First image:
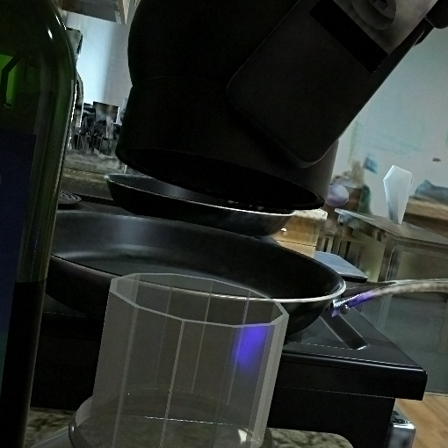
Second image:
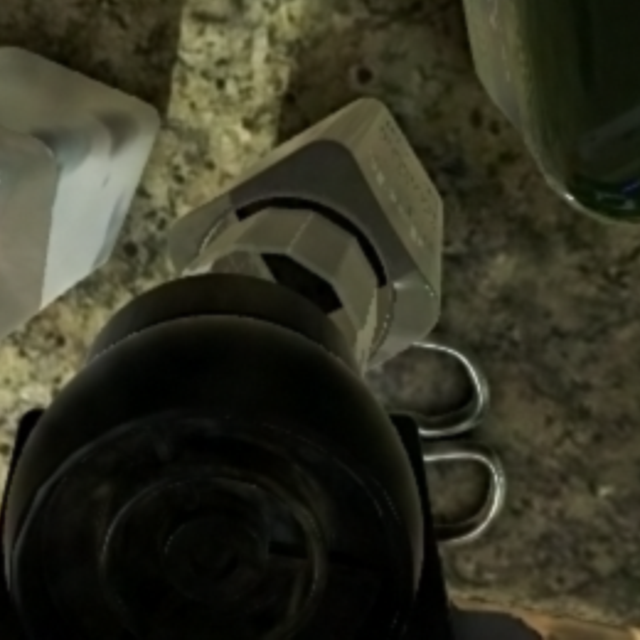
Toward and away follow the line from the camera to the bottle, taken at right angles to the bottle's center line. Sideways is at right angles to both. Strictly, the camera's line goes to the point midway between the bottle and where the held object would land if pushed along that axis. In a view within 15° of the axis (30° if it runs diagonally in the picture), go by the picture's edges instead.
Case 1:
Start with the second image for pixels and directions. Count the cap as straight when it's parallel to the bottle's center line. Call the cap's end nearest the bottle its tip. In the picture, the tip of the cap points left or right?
left

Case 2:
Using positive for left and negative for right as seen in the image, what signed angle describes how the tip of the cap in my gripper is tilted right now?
14°
